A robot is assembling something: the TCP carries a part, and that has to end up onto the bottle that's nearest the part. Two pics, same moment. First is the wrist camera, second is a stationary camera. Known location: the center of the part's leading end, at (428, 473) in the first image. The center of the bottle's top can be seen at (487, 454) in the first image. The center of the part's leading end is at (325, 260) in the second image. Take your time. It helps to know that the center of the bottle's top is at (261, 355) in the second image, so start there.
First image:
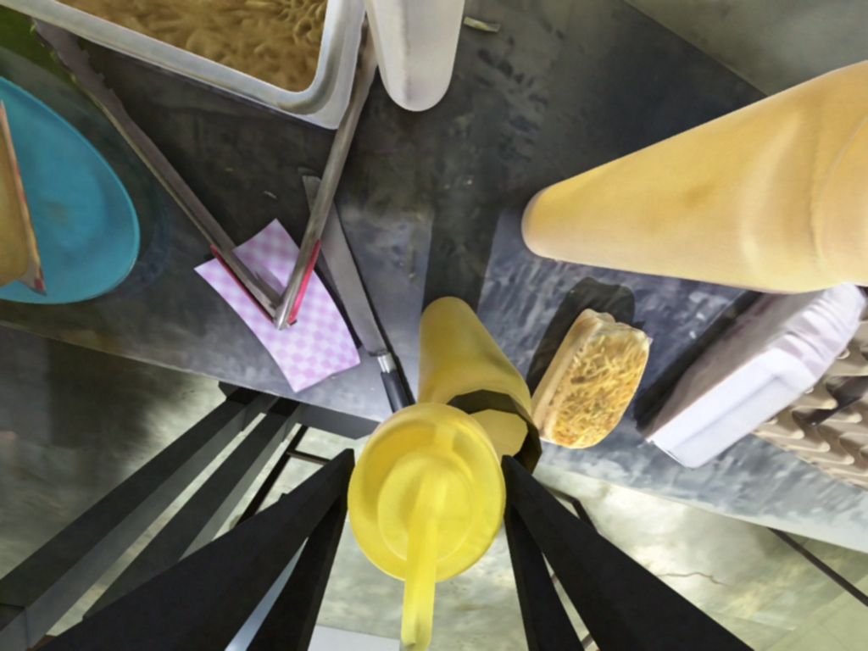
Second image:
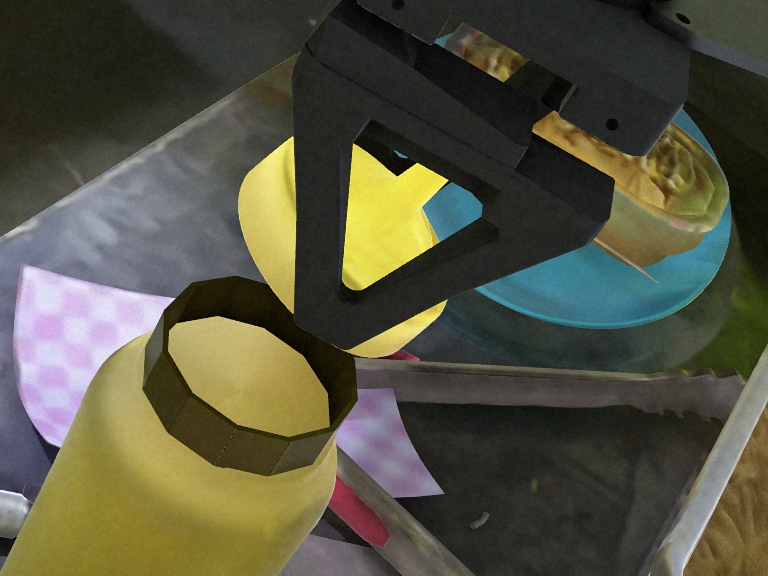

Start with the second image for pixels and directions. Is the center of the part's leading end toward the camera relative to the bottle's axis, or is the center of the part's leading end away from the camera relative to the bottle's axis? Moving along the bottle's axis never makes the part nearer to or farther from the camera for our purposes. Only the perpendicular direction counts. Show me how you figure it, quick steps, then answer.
The second image: leading end at (325, 260), bottle at (261, 355)
The first image: leading end at (428, 473), bottle at (487, 454)
Let g be the gap along the axis, d the offset away from the second image's camera, and s the offset to the right in the second image
s ≈ 1.5 mm
In the second image it looks 27.8 mm out along the axis: 0.73 g + 0.68 d = 27.8
In the first image it looks 0.9 mm out along the axis: 0.72 g - 0.28 d - 0.64 s = 0.9
Solving: g = 13.0 mm, d = 26.9 mm
So: away
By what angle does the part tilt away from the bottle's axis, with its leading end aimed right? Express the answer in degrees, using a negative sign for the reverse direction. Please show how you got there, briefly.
Leading end at (325, 260)
30 mm back along its center line: (409, 191)
If it were straight, that would be at (376, 173)
The difference has a component of 37.9 px right
At about 4.29 px/mm, that's 37.9 / 4.29 = 8.8 mm
Its back end leans asin(8.8 / 30) = 17° that way, so its leading end points left
So: -17
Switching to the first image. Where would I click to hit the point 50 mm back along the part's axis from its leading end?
(418, 619)
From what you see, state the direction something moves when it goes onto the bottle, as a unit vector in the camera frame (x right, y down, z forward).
[-0.04, -0.31, 0.95]
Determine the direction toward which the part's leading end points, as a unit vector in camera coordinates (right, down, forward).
[0.02, 0.00, 1.00]
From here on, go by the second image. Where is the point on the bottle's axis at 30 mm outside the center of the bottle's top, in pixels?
(311, 270)
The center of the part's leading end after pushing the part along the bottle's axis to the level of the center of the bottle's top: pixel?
(304, 294)
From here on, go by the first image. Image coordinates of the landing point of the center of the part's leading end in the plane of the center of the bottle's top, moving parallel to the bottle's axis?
(427, 448)
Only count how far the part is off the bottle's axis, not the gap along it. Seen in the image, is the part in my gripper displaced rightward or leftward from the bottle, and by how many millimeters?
Leftward, 25.5 mm
